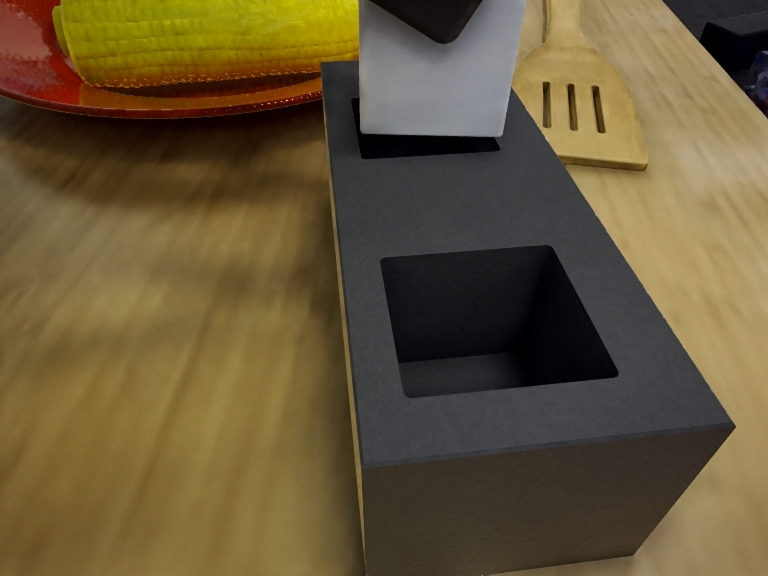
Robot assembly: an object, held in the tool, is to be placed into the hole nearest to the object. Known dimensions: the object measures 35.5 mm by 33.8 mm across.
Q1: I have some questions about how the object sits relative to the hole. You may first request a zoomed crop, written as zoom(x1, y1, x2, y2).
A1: zoom(320, 0, 660, 340)
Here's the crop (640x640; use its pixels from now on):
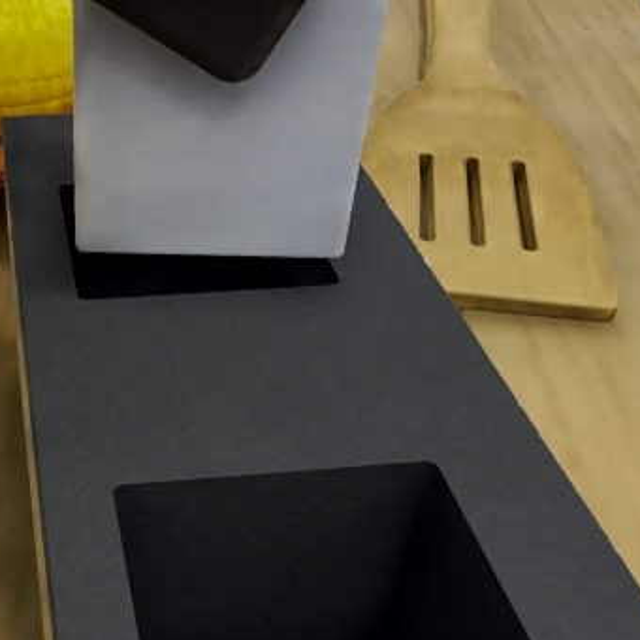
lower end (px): (204, 199)
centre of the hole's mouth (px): (190, 231)
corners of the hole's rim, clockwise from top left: (57, 185), (283, 173), (342, 284), (78, 300)
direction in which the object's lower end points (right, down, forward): [-0.02, 0.72, 0.69]
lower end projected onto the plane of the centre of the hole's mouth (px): (202, 232)
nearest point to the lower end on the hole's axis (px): (191, 198)

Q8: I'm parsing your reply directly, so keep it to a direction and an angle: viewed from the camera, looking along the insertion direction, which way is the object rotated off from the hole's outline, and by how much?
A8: clockwise 8°

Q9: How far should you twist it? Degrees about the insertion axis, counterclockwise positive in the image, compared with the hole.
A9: +8
